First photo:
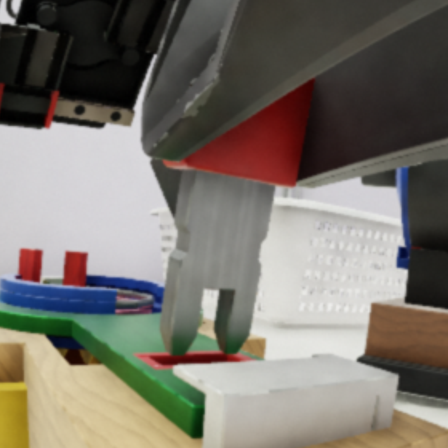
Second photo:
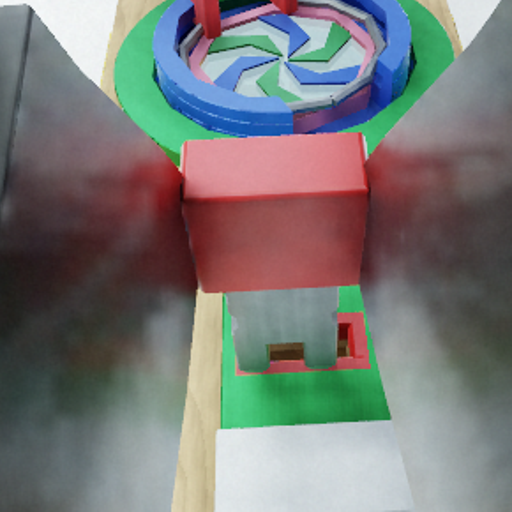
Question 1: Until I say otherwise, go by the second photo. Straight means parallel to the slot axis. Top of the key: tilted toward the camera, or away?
Toward
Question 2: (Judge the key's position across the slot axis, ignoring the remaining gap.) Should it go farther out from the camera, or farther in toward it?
Farther out from the camera, 6 mm.
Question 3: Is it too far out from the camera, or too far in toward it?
Too far in toward the camera, 6 mm.
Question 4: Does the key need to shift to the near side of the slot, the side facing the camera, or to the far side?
far
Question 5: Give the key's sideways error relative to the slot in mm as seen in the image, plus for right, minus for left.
-3 mm
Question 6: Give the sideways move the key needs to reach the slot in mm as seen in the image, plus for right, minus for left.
+3 mm
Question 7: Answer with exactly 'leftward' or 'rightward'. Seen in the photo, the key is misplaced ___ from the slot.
leftward
